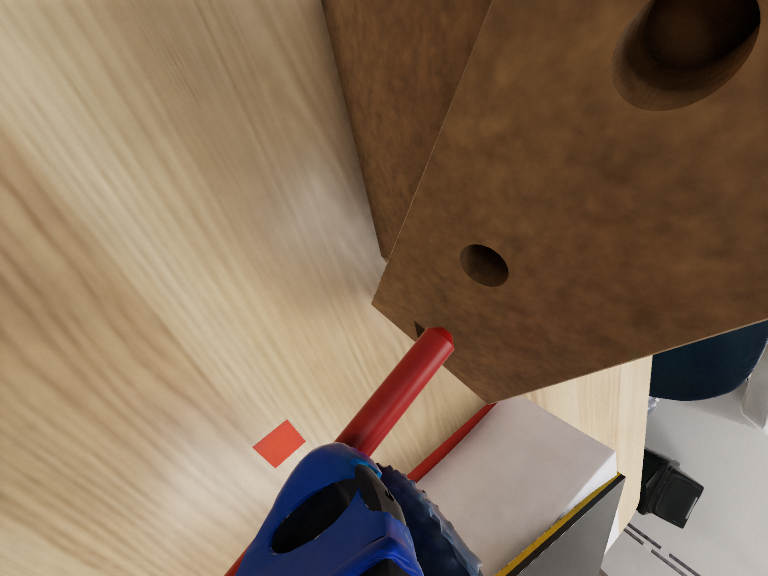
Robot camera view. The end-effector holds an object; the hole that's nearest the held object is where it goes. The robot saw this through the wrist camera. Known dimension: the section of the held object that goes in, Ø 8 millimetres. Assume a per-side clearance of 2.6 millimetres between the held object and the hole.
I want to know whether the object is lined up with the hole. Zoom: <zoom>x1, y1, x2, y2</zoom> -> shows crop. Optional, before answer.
<zoom>290, 180, 570, 460</zoom>
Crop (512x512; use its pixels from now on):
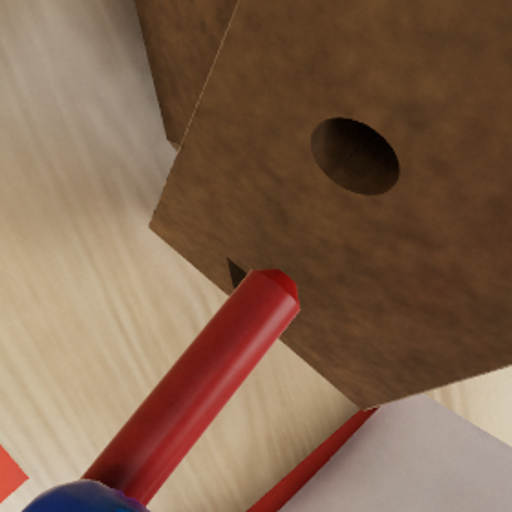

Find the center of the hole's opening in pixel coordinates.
(352, 157)

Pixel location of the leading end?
(285, 277)

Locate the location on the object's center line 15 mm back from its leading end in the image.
(211, 368)

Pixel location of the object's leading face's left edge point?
(265, 261)

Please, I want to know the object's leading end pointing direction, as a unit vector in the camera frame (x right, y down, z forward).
[0.65, -0.73, 0.21]

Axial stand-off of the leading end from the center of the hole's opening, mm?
17.9 mm

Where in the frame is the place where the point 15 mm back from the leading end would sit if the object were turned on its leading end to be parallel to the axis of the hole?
(217, 364)

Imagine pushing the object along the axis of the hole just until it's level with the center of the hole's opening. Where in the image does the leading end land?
(351, 191)

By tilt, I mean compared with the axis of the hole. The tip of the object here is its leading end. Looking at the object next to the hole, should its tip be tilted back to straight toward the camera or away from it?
Its tip should be tilted back away from the camera.

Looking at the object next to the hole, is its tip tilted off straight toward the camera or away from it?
Its tip is tilted off toward the camera.

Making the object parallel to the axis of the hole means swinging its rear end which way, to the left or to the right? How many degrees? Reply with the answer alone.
1° right

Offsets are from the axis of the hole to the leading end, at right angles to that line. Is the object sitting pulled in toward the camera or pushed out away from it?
Pushed out away from the camera, 6.0 mm.

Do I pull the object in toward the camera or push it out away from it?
Pull it in toward the camera, 6.0 mm.

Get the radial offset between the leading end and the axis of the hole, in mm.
6.6

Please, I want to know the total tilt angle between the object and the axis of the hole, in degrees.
16
